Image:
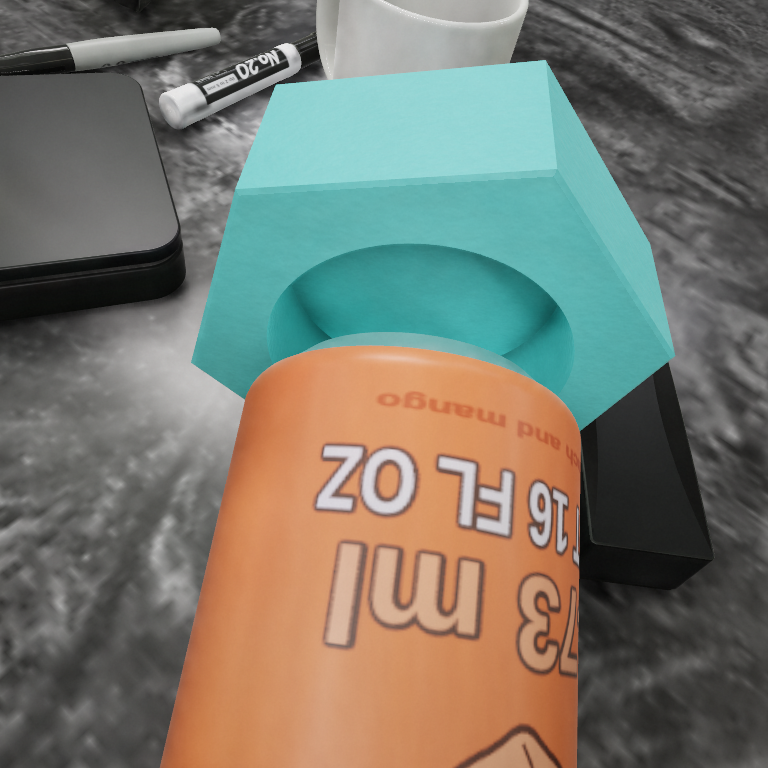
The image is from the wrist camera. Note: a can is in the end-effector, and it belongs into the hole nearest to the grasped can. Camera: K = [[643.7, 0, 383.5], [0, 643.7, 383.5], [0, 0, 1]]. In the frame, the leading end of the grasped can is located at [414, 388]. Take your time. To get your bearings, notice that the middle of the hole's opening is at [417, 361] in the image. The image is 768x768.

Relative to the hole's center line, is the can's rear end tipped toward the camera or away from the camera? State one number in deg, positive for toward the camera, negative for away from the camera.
-14

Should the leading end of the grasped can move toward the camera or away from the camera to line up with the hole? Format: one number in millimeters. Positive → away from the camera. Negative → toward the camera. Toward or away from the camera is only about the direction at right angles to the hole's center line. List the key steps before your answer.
Leading end at [414, 388], hole at [417, 361]
Gap along the axis ≈ 10.0 mm
Pushed straight in, it lands at [418, 351]
Its miss has a component of 10.3 px toward the camera
Scale that way ≈ 2.92 px/mm
Offset = 10.3 / 2.92 = 3.5 mm
Final answer: 3.5

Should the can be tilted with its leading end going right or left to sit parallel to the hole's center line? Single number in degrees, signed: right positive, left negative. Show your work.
Leading end at [414, 388]
50 mm back along its center line: [383, 645]
If it were straight, that would be at [393, 635]
The difference has a component of 9.3 px left
At about 5.91 px/mm, that's 9.3 / 5.91 = 1.6 mm
Its rear end leans asin(1.6 / 50) = 2° that way, so its leading end points right
Final answer: -2
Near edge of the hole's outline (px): [427, 244]
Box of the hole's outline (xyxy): [266, 243, 573, 442]
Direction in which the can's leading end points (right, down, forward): [0.13, -0.91, 0.39]
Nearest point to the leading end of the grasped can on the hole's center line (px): [414, 398]
